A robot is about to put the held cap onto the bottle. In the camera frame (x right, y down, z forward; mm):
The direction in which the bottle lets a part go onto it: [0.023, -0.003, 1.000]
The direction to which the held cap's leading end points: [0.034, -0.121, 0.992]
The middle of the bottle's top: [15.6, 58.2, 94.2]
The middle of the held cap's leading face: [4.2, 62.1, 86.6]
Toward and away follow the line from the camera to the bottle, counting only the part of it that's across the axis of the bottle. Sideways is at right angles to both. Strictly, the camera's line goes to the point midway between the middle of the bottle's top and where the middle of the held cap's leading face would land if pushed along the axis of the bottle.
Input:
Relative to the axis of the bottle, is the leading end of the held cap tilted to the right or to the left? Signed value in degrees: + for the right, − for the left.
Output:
1.5

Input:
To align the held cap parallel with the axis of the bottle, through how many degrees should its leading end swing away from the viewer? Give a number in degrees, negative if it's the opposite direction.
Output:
6.6

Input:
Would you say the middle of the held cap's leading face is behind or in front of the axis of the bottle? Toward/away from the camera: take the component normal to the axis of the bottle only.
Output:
behind

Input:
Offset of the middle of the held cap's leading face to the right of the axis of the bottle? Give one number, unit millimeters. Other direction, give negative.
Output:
-12
